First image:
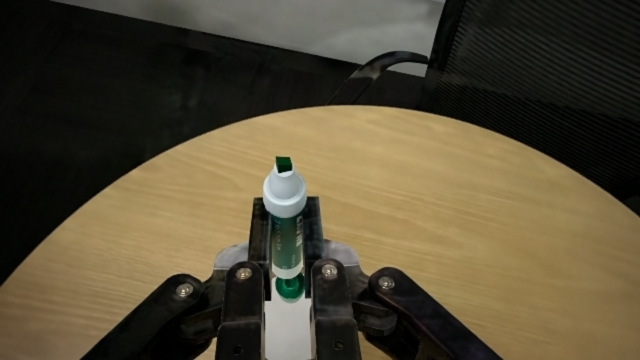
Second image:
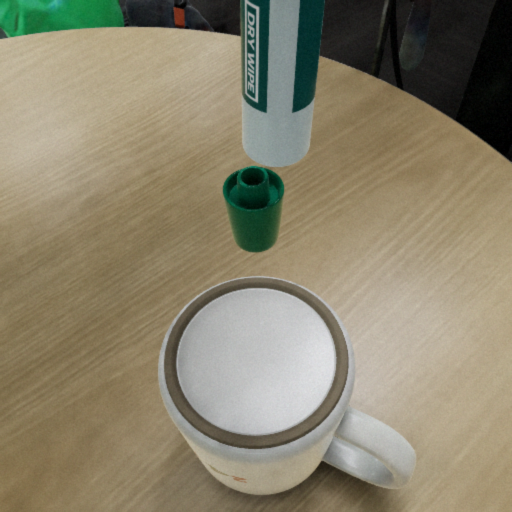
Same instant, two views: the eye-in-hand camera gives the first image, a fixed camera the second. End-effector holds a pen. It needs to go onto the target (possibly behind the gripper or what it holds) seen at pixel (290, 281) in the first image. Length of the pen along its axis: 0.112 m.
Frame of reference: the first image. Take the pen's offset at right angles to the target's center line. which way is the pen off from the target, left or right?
left

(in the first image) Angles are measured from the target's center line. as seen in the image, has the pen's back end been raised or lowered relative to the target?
it's been raised.

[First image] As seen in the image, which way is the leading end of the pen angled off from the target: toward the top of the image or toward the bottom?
bottom

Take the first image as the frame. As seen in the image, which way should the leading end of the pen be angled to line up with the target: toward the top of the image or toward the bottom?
top

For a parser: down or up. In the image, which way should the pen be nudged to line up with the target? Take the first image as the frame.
down

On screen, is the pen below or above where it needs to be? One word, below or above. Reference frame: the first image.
above
